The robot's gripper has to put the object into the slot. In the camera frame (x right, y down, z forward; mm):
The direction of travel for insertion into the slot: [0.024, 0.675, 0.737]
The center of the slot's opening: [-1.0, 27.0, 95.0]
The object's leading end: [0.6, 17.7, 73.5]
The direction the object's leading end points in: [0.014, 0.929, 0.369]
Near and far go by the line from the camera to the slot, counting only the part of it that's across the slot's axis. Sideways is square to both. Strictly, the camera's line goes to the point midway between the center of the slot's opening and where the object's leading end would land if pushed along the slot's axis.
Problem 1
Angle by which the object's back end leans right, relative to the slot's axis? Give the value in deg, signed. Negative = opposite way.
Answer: +2
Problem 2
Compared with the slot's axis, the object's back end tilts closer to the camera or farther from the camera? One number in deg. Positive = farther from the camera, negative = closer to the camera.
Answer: +26
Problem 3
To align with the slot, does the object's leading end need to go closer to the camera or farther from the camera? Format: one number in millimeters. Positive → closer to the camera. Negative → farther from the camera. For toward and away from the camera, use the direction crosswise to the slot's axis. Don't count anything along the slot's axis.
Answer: -7.8
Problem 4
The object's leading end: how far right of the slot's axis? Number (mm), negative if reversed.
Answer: +1.7
